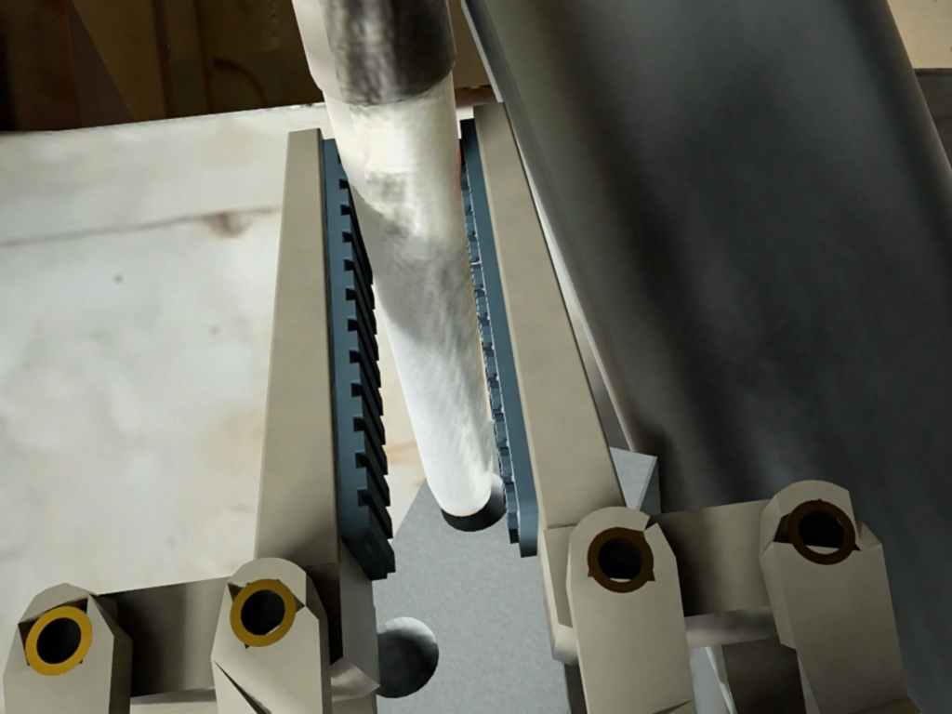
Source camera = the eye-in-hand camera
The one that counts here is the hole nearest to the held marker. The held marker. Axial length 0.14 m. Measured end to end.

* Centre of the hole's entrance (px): [474, 499]
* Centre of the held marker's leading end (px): [462, 491]
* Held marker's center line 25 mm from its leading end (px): [452, 437]
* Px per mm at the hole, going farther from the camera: 3.3
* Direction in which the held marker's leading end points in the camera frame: [0.07, 0.57, 0.82]
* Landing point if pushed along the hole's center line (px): [477, 532]
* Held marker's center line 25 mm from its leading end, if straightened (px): [438, 423]
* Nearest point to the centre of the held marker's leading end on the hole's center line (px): [459, 458]
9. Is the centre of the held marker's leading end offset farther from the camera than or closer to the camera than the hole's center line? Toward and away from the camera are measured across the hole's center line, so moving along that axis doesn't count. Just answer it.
Closer
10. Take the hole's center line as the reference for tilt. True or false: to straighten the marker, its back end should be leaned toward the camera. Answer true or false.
false
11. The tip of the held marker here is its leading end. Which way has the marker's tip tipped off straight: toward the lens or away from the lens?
Away from the lens, by 11°.
